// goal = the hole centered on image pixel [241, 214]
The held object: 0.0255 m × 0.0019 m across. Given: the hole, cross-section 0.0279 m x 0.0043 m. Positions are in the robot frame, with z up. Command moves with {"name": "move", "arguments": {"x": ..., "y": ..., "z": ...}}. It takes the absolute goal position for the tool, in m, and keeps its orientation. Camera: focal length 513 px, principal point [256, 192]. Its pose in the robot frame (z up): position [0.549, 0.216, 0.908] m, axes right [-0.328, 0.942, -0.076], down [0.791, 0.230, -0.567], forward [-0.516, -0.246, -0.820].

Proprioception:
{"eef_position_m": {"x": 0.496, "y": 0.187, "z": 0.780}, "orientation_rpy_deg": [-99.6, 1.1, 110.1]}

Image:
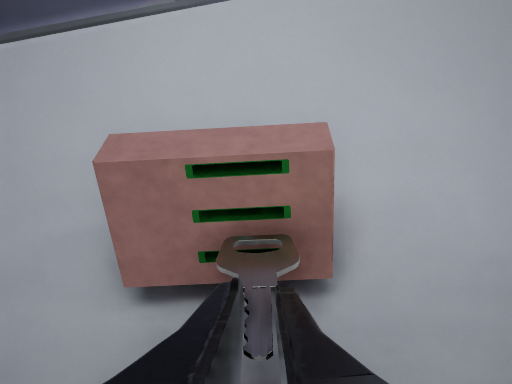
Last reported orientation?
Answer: [-99.6, 1.1, 110.1]
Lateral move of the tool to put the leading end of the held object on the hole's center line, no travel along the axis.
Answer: {"name": "move", "arguments": {"x": 0.495, "y": 0.182, "z": 0.785}}
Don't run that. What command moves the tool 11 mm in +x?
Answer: {"name": "move", "arguments": {"x": 0.507, "y": 0.187, "z": 0.780}}
